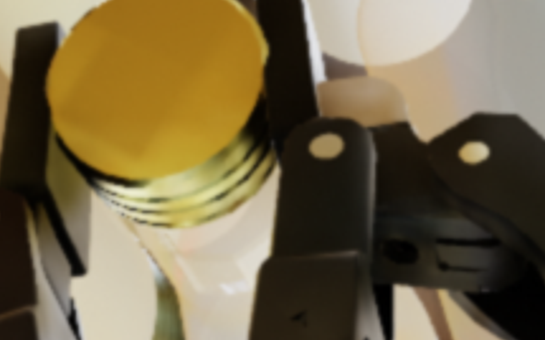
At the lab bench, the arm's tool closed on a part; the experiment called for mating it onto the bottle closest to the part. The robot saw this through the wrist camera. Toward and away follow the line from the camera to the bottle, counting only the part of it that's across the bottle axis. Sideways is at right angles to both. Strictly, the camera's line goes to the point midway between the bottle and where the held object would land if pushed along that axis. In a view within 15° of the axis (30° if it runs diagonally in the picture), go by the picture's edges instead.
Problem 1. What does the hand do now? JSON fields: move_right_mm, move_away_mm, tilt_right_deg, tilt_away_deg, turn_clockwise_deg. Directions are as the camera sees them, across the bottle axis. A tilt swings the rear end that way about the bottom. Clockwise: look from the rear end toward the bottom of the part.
{"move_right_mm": 0.3, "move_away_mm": 2.0, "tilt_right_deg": 0, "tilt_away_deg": 10, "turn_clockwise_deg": 0}
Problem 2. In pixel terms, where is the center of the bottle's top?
[219, 188]
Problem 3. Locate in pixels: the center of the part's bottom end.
[182, 127]
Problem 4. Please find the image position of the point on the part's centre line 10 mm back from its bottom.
[167, 99]
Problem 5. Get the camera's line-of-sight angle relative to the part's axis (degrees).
29
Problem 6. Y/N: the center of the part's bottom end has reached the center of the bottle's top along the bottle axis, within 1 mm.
no
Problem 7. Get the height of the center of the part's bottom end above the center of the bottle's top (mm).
22.6
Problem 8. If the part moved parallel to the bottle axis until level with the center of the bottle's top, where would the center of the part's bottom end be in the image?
[222, 197]
